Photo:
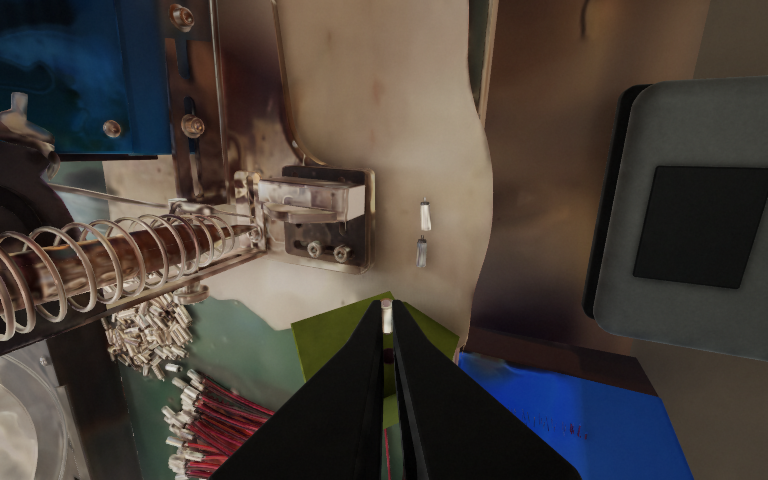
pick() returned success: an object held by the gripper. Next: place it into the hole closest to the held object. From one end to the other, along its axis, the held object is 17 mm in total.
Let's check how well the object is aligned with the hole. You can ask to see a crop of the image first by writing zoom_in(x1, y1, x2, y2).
zoom_in(340, 270, 440, 370)
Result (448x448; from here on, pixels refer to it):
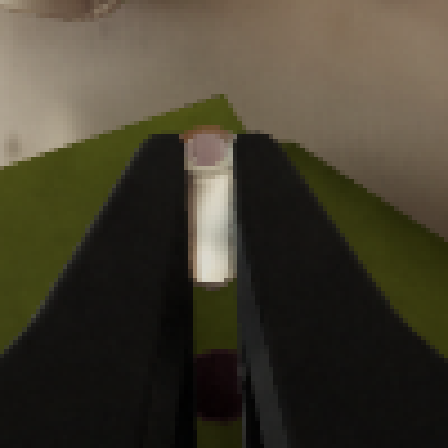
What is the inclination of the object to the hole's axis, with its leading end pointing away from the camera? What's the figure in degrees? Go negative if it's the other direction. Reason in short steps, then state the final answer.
If it were straight, the object would be seen about 38° from end-on
It's seen about 35° from end-on
Its back end leans 38 - 35 = 3° nearer to the camera, so its leading end points further from the camera
So: 3
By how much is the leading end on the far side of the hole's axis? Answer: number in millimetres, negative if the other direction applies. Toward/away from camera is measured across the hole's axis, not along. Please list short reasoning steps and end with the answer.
Leading end at (212, 286), hole at (219, 385)
Gap along the axis ≈ 10.8 mm
Pushed straight in, it lands at (215, 366)
Its miss has a component of 19.0 px further from the camera
Scale that way ≈ 10.34 px/mm
Offset = 19.0 / 10.34 = 1.8 mm
So: 1.8
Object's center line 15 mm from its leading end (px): (206, 164)
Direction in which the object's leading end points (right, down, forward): [0.04, 0.78, 0.63]
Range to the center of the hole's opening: 13.2 cm
